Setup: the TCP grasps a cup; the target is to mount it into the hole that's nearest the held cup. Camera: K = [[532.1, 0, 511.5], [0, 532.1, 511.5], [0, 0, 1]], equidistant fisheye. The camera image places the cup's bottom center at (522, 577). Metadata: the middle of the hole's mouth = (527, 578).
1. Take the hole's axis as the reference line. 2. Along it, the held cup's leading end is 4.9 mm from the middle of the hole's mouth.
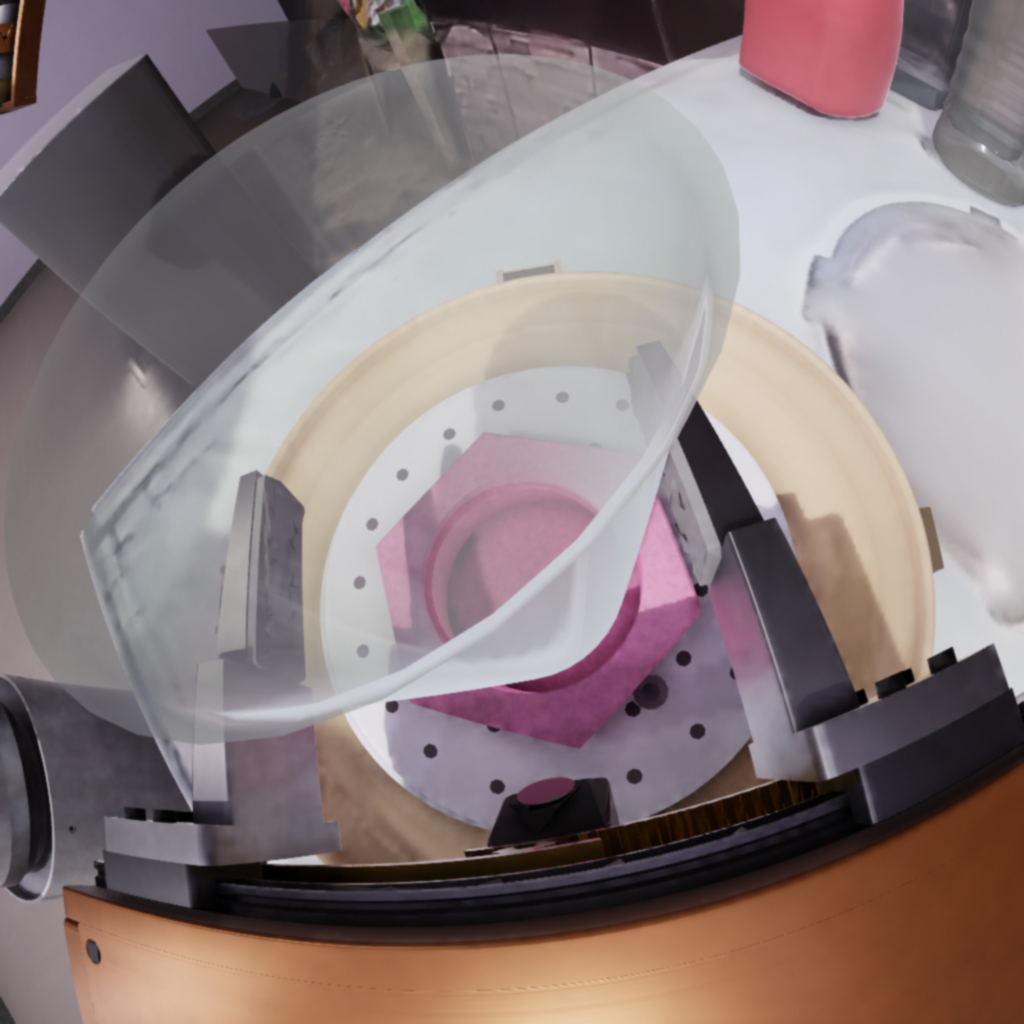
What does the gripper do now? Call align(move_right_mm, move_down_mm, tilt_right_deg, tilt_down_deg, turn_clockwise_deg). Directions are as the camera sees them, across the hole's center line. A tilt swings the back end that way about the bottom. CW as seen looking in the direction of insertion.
align(0.5, -0.8, 2, 3, 0)
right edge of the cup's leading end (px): (624, 570)
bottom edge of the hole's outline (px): (528, 693)
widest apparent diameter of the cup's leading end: 200 px
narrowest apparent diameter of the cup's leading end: 188 px
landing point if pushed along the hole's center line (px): (525, 580)
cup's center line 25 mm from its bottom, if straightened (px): (502, 554)
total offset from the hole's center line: 0.9 mm
